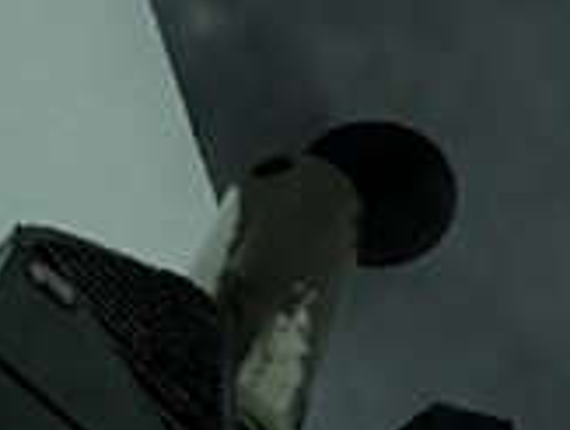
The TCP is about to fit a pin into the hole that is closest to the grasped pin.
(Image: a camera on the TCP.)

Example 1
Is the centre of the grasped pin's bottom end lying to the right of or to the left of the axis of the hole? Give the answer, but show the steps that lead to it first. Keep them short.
Leading end at (295, 216), hole at (373, 195)
Gap along the axis ≈ 14.4 mm
Pushed straight in, it lands at (303, 167)
Its miss has a component of 73.2 px left
Scale that way ≈ 6.96 px/mm
Offset = 73.2 / 6.96 = 10.5 mm
=> left
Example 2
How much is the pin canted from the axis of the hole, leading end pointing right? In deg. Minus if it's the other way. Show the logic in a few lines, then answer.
Leading end at (295, 216)
30 mm back along its center line: (248, 326)
If it were straight, that would be at (277, 336)
The difference has a component of 29.4 px left
At about 8.32 px/mm, that's 29.4 / 8.32 = 3.5 mm
Its back end leans asin(3.5 / 30) = 7° that way, so its leading end points right
=> 7
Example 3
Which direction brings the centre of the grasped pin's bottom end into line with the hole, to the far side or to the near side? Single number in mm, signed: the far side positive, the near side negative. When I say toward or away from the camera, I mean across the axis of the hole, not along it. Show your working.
Leading end at (295, 216), hole at (373, 195)
Gap along the axis ≈ 14.4 mm
Pushed straight in, it lands at (303, 167)
Its miss has a component of 19.2 px to the near side
Scale that way ≈ 6.17 px/mm
Offset = 19.2 / 6.17 = 3.1 mm
=> 3.1
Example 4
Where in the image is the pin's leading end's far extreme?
(289, 278)
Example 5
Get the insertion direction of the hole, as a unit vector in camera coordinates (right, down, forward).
[0.12, -0.38, 0.92]
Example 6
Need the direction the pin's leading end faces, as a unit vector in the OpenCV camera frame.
[0.23, -0.34, 0.91]
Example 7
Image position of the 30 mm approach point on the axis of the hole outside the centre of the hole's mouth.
(366, 305)
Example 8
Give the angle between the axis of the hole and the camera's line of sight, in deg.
28°
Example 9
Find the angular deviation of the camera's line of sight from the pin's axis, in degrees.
29°
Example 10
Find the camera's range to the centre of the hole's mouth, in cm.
24.9 cm
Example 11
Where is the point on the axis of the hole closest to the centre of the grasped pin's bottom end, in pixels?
(370, 245)
